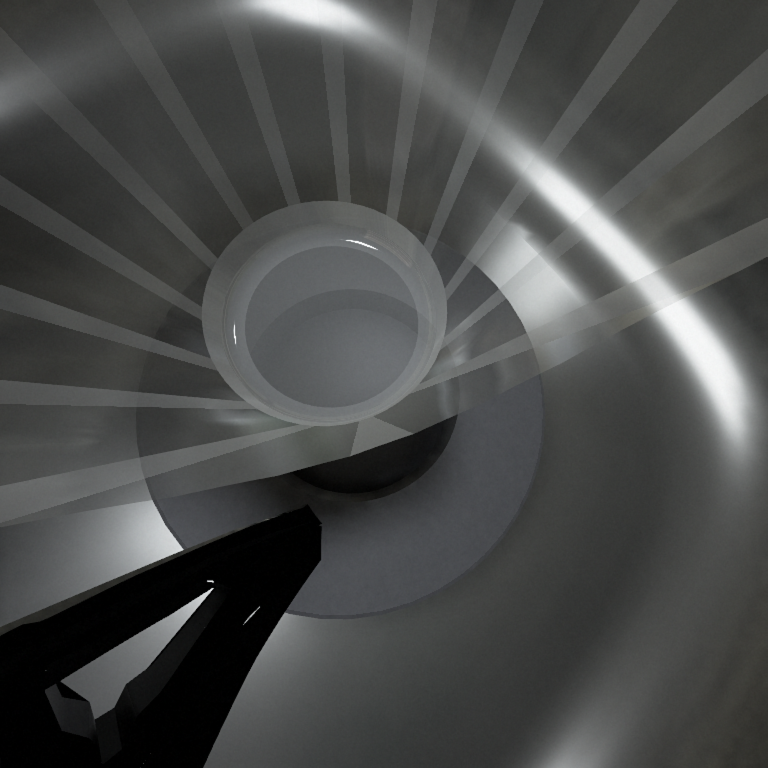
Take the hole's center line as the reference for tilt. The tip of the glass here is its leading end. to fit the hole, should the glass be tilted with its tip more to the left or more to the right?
left

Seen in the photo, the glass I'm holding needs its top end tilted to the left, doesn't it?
No

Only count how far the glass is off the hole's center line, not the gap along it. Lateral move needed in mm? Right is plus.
3.4 mm

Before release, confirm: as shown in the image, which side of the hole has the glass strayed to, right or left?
Left

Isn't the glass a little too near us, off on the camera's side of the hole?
No
